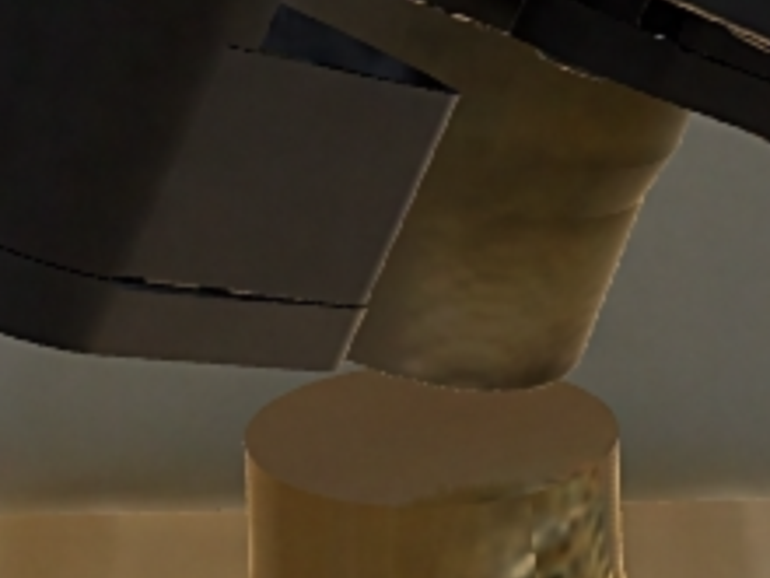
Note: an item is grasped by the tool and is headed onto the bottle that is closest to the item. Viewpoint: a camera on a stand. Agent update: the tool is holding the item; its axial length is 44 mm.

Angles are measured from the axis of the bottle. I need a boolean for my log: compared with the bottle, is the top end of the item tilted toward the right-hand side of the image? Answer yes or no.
yes
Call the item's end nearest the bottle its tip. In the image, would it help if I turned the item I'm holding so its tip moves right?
Yes
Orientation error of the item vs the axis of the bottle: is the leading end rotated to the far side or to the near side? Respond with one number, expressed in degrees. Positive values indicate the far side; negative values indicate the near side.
+2
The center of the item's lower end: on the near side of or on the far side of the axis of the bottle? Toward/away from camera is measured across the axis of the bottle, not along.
Near side
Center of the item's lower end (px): x=389, y=295
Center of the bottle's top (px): x=430, y=432
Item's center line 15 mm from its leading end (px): x=456, y=93
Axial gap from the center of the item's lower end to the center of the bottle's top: 10.3 mm
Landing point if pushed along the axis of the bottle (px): x=394, y=438
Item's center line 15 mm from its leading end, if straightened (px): x=382, y=81
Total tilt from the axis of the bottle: 19°
